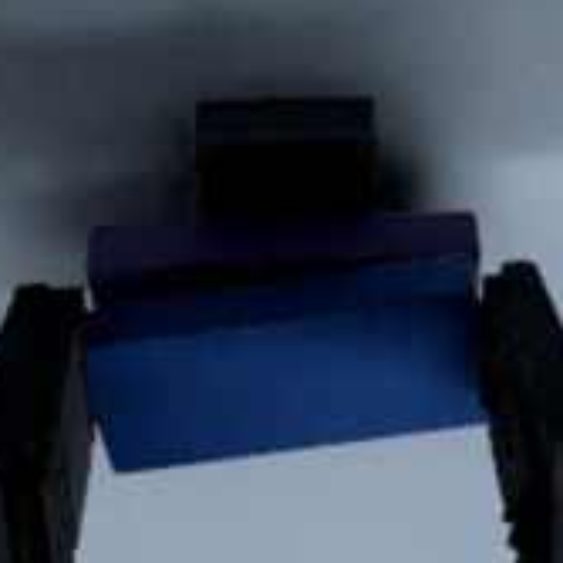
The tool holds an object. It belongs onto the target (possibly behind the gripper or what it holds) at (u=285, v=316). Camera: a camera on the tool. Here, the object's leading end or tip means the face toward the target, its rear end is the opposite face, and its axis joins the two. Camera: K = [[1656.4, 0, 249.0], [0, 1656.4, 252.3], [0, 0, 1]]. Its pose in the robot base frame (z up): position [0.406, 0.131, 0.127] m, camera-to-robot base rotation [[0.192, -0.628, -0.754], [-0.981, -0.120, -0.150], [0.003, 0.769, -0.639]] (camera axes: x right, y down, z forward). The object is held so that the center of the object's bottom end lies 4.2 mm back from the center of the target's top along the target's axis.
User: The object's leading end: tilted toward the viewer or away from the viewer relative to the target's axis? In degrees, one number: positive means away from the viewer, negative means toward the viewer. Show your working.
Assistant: If it were straight, the object would be seen about 54° from end-on
It's seen about 41° from end-on
Its rear end leans 54 - 41 = 13° toward the viewer, so its leading end points away from the viewer
Answer: 13
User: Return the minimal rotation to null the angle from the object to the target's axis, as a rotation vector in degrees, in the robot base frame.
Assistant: [2, -12, 0]
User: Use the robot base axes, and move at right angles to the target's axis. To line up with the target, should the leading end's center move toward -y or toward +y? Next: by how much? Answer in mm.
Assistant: 0.0 mm
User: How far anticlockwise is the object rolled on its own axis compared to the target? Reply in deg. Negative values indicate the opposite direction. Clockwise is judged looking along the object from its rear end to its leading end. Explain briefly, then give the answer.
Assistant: Across its leading end, its midline runs from x=96, y=374 to x=479, y=319
Matched to the target, that would run from x=91, y=355 to x=480, y=339
So it's rolled about 8° anticlockwise
Answer: 8
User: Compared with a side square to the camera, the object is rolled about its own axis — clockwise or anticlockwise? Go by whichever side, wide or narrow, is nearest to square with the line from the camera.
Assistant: anticlockwise
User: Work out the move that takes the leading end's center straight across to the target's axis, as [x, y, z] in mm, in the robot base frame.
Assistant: [0.1, 0.0, 0.0]
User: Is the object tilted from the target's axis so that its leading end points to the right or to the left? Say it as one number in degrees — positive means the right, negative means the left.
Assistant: 0
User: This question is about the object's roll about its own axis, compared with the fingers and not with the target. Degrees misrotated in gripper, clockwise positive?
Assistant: -7°
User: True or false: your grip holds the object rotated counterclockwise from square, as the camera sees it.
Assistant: True
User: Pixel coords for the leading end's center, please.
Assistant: x=285, y=347
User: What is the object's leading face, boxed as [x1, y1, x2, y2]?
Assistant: [74, 249, 488, 437]
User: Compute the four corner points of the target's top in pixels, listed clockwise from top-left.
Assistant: x=80, y=267, x=484, y=252, x=474, y=362, x=103, y=374
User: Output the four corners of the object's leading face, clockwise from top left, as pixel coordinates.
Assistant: x=74, y=308, x=470, y=249, x=488, y=385, x=116, y=437
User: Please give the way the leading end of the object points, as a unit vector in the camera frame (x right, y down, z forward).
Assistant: [0.00, -0.61, 0.79]
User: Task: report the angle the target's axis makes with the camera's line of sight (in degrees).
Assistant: 53°
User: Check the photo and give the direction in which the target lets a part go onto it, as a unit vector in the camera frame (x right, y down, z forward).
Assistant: [0.00, -0.77, 0.64]
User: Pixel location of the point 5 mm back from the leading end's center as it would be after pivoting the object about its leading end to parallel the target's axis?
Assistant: x=286, y=384
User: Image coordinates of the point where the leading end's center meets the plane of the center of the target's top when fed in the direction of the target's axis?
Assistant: x=284, y=317
